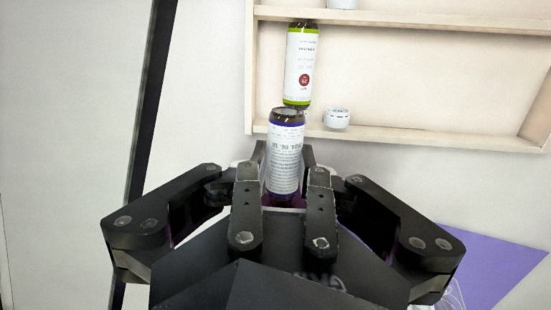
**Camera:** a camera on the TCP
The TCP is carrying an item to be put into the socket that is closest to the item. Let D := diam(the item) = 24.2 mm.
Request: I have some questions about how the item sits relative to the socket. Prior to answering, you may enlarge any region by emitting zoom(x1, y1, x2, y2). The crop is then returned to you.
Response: zoom(180, 80, 370, 270)
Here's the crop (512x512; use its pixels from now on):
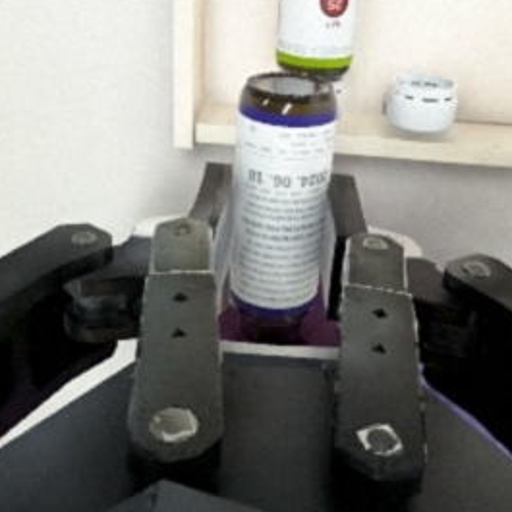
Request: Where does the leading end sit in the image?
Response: [269, 324]
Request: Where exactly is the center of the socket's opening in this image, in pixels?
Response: [268, 354]
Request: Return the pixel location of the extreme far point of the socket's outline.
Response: [270, 327]
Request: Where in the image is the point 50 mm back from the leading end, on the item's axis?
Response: [283, 161]
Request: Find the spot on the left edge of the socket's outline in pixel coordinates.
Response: [222, 351]
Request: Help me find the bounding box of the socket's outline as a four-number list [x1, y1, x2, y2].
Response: [222, 327, 314, 385]
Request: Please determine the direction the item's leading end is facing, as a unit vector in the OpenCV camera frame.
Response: [-0.06, 0.90, 0.44]
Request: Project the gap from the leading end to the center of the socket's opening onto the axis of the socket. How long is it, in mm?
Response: 3.7 mm
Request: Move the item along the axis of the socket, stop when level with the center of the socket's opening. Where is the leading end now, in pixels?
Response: [269, 334]
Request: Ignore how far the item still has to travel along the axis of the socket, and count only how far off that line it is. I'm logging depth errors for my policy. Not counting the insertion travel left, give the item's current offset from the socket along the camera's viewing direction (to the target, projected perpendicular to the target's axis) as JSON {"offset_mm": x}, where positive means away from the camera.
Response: {"offset_mm": 8.9}
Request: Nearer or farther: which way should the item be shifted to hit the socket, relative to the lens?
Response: Nearer
